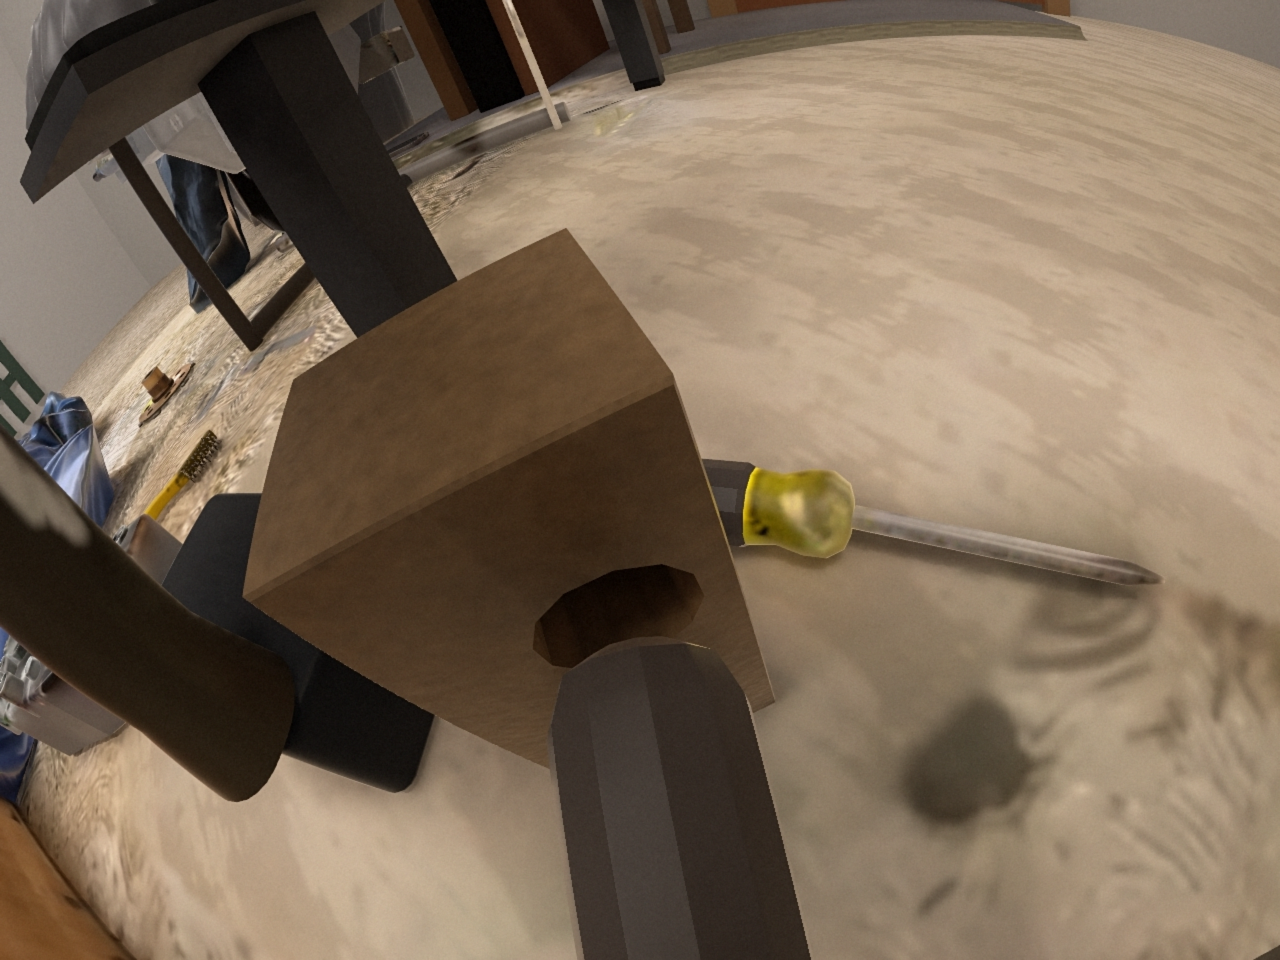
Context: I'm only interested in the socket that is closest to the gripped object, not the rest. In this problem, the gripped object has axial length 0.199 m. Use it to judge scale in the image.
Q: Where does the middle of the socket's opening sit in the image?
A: [620, 623]

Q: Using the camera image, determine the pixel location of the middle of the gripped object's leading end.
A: [635, 656]

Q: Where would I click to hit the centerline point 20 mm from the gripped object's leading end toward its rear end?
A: [668, 816]

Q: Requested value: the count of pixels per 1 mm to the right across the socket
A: 7.1

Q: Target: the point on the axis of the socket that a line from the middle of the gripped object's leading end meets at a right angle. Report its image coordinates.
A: [640, 677]

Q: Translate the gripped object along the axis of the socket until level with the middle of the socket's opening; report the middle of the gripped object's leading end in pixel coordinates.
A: [613, 598]

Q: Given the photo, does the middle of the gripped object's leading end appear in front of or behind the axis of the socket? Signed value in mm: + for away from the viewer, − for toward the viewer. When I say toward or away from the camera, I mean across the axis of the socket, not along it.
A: -6.7

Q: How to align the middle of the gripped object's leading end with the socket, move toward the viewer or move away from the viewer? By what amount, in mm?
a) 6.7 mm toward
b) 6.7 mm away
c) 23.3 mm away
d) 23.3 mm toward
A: b

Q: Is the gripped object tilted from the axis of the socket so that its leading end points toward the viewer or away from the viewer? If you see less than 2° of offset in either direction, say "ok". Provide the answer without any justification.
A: toward

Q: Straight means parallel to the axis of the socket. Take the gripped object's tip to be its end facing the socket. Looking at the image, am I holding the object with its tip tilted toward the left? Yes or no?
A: No

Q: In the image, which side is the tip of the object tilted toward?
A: Right
